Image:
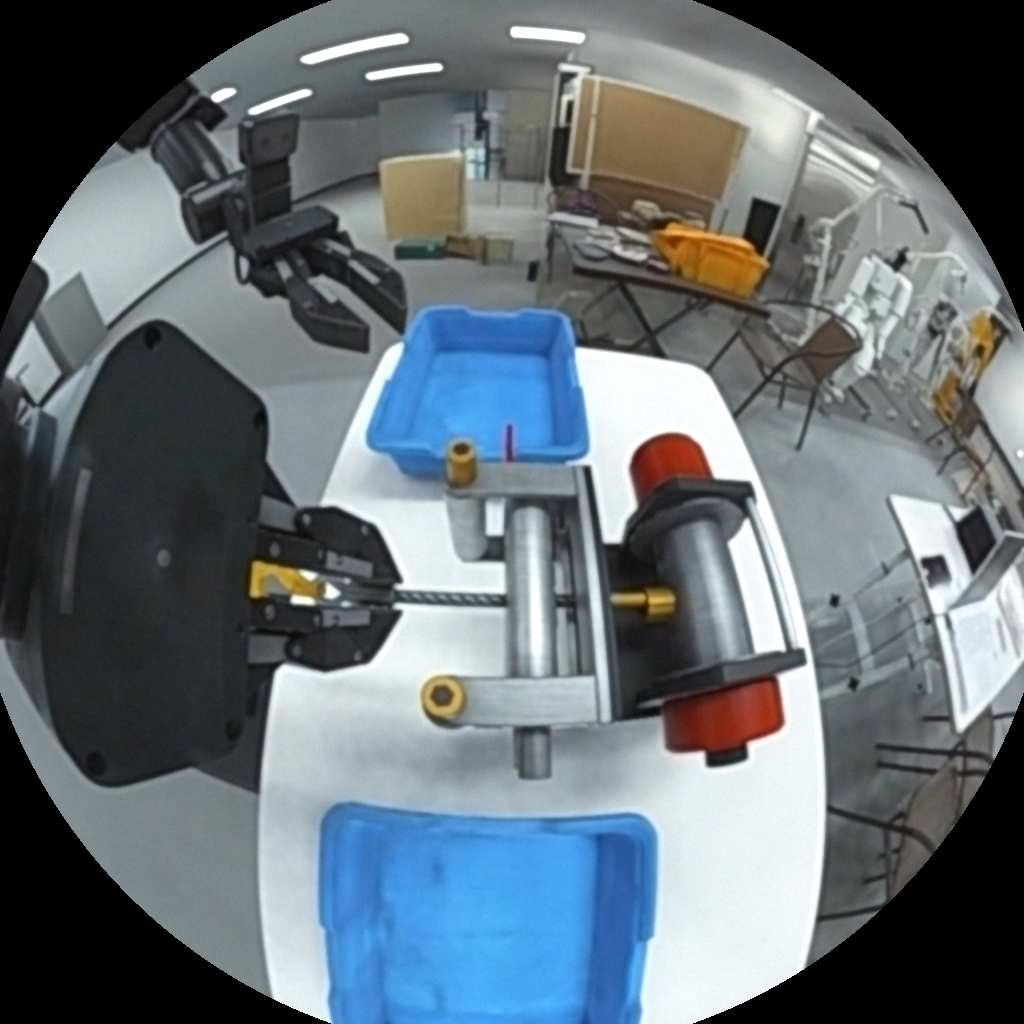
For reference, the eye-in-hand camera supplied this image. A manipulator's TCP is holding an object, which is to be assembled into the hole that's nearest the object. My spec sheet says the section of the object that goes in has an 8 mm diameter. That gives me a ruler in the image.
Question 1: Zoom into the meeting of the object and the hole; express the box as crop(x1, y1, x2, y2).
crop(590, 560, 690, 660)
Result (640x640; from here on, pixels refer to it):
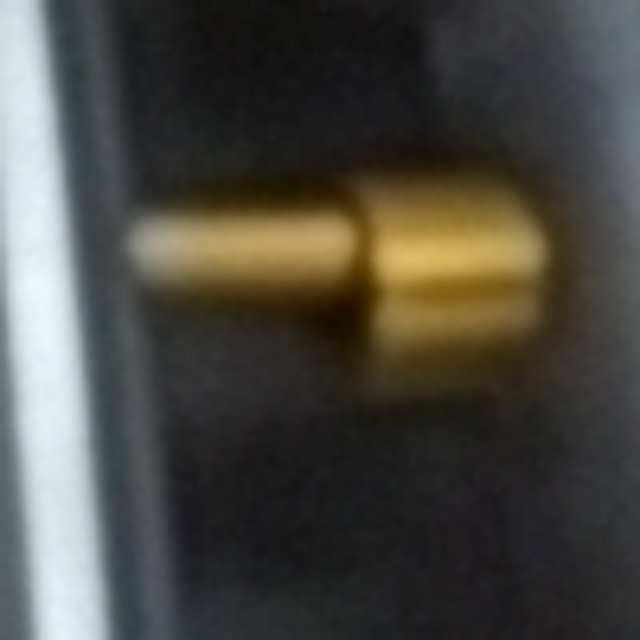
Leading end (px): (344, 252)
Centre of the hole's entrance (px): (336, 291)
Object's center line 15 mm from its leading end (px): (193, 257)
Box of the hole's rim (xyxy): [318, 241, 355, 341]
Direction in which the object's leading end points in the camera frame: [1.00, 0.04, 0.09]
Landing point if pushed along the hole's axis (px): (353, 252)
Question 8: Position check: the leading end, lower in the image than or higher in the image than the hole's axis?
Higher
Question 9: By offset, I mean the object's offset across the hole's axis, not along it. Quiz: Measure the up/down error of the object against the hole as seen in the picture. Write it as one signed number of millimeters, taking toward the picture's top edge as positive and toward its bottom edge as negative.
+3.6 mm
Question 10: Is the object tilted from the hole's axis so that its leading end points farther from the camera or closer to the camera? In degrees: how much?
Farther, 3°
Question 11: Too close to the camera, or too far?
Too close.
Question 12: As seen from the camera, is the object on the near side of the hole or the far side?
near
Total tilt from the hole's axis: 3°
